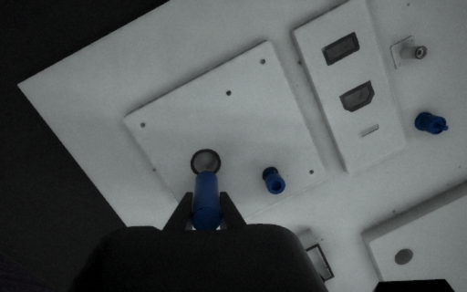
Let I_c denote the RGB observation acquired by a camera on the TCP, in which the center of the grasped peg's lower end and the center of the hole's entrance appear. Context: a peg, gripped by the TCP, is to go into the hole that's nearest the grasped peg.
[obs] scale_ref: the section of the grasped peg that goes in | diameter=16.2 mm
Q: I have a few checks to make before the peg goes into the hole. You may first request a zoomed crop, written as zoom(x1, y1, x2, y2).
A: zoom(150, 130, 270, 250)
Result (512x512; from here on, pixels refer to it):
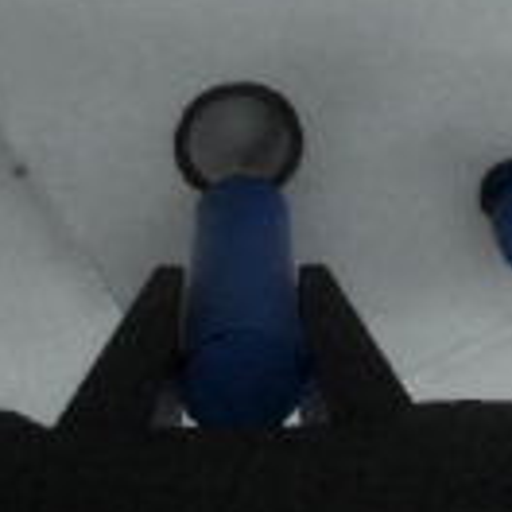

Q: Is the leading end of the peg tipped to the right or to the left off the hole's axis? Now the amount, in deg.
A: right, 1.3 degrees

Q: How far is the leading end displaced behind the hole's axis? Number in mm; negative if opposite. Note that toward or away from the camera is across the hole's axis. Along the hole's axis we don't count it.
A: +10.7

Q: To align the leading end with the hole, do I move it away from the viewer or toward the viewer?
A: toward

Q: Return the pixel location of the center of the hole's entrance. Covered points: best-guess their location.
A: (238, 144)

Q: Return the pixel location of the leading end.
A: (242, 218)

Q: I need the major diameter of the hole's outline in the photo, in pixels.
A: 102 px

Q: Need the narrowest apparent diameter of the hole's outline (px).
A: 94 px

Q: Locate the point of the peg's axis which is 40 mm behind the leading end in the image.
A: (241, 343)

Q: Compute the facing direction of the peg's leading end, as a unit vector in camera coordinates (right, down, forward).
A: [-0.09, -0.30, 0.95]

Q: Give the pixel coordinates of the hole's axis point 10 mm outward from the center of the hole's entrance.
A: (240, 167)

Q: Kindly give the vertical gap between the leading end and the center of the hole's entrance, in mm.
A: 6.7 mm

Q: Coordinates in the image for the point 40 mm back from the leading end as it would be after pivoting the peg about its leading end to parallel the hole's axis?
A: (248, 346)

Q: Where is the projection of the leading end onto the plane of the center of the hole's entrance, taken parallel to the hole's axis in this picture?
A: (241, 202)

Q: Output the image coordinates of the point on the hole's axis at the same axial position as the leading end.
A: (239, 159)
